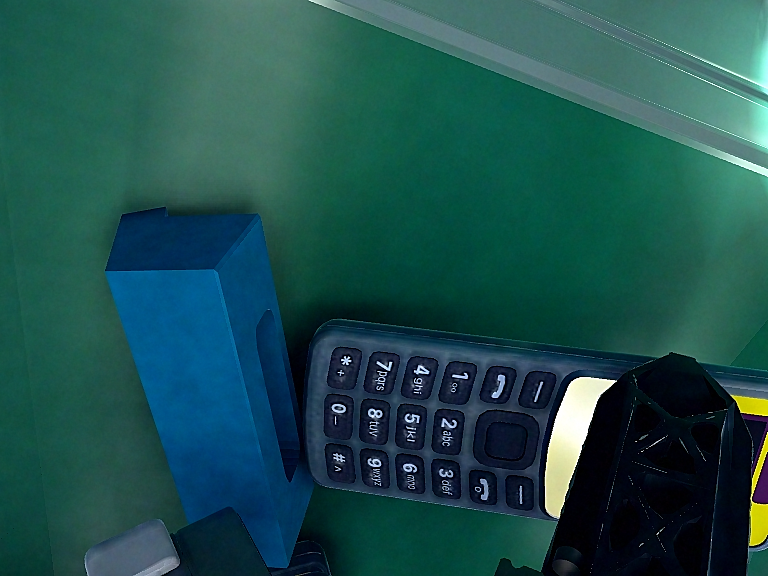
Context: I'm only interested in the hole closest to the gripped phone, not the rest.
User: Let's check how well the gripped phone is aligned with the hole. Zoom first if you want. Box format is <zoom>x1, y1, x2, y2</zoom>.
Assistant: <zoom>190, 126, 640, 576</zoom>
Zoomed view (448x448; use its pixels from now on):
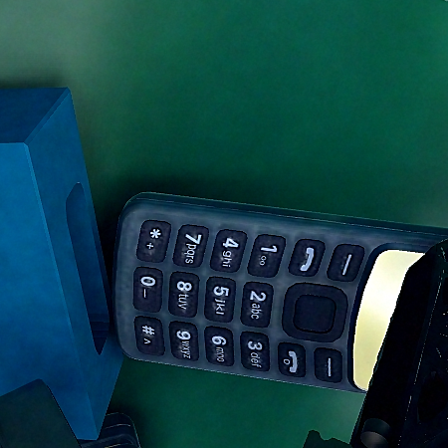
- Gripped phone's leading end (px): (115, 273)
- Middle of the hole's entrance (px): (89, 270)
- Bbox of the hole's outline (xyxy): [66, 183, 109, 352]
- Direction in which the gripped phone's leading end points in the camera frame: [-0.99, -0.11, 0.12]
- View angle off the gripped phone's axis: 78 deg
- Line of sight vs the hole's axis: 71 deg
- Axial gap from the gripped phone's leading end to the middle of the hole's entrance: 3.2 mm
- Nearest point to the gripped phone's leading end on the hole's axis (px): (101, 271)
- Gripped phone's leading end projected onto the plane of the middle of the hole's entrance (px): (103, 272)

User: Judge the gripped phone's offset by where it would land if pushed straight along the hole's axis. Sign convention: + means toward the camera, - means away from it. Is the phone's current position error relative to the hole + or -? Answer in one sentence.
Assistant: The error is -.

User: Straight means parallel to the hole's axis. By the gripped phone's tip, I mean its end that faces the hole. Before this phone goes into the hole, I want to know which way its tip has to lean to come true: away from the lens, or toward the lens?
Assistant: Away from the lens

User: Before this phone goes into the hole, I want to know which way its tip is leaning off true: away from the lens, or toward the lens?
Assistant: Toward the lens

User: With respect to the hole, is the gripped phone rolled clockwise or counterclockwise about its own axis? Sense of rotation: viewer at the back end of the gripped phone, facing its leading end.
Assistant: Clockwise

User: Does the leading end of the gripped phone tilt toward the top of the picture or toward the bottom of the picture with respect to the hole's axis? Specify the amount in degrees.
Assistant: Up, 7 deg

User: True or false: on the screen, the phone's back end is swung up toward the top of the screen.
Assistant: False
